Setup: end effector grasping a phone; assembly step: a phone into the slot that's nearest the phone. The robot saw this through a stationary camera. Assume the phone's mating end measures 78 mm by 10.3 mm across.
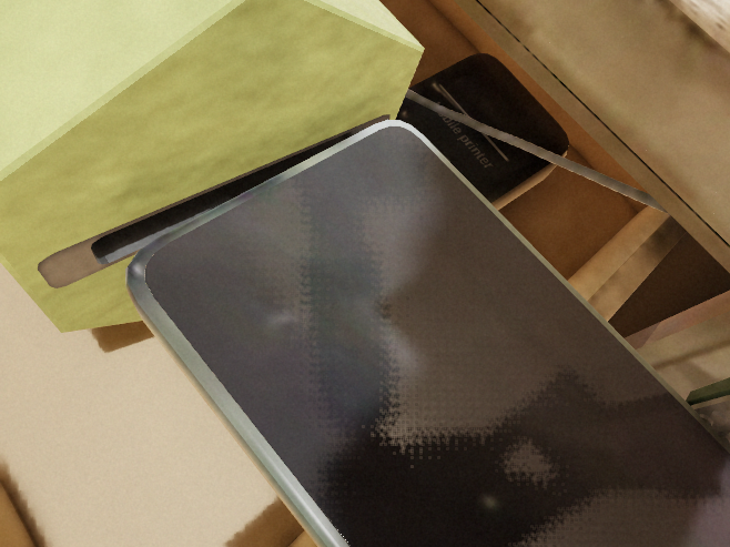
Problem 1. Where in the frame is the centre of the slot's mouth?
(252, 186)
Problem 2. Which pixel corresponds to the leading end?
(280, 180)
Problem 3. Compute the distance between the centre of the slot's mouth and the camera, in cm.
14.0 cm
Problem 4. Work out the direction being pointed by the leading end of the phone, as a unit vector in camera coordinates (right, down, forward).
[-0.68, -0.72, 0.16]
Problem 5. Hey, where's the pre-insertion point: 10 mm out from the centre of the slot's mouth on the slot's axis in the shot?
(273, 212)
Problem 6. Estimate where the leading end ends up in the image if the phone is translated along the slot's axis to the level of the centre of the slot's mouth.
(249, 141)
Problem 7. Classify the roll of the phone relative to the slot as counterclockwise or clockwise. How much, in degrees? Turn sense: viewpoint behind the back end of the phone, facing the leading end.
1° counterclockwise
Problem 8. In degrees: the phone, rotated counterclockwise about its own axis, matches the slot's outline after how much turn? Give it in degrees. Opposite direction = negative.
-1
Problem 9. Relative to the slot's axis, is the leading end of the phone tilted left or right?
Left
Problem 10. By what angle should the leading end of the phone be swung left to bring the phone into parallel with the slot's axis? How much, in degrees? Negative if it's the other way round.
-3
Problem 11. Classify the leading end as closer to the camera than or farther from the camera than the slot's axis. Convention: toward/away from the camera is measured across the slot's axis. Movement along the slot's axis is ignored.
Closer
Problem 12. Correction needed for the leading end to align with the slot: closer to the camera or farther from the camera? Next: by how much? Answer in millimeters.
18.8 mm farther
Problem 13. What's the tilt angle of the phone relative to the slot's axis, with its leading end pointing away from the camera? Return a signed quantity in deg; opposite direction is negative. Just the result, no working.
-1
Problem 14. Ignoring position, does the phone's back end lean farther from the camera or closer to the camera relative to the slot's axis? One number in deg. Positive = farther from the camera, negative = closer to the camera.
1
